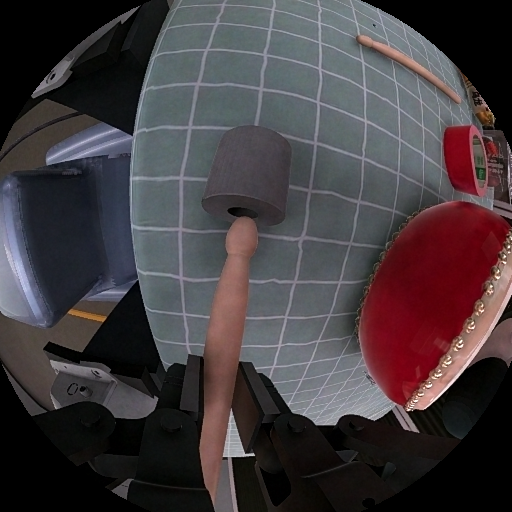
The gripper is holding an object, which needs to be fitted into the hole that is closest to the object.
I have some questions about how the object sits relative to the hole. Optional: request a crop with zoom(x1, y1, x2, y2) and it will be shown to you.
zoom(150, 160, 350, 360)
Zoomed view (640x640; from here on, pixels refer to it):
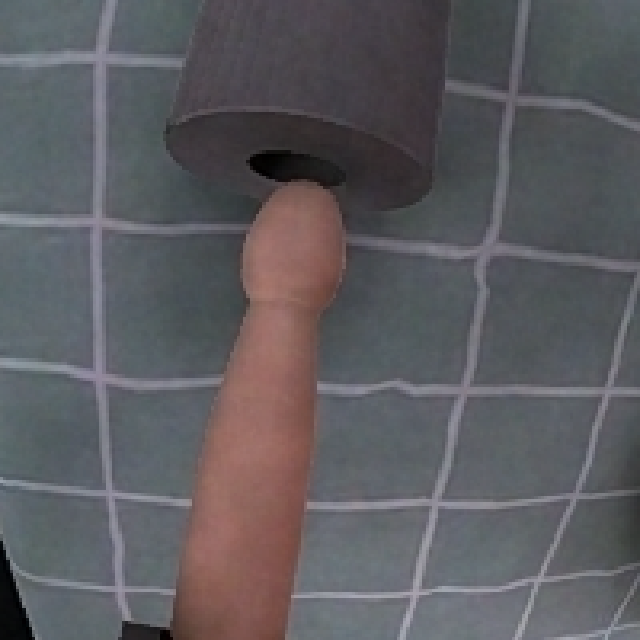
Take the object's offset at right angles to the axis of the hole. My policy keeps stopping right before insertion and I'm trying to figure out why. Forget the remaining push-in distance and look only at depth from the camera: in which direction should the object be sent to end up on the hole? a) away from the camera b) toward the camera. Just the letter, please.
a
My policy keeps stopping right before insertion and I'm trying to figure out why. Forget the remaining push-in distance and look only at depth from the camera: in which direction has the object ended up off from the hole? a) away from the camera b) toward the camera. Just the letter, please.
b
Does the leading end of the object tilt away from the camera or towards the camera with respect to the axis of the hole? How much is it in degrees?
8° away
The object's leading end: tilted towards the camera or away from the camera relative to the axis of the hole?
away
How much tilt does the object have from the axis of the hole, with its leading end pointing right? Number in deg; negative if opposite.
+1
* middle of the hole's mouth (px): (296, 170)
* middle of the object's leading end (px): (308, 186)
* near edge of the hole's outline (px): (299, 152)
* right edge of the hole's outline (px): (346, 179)
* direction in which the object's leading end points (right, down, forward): [0.16, -0.95, 0.26]
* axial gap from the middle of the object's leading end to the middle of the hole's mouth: 5.4 mm
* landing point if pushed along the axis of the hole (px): (314, 152)
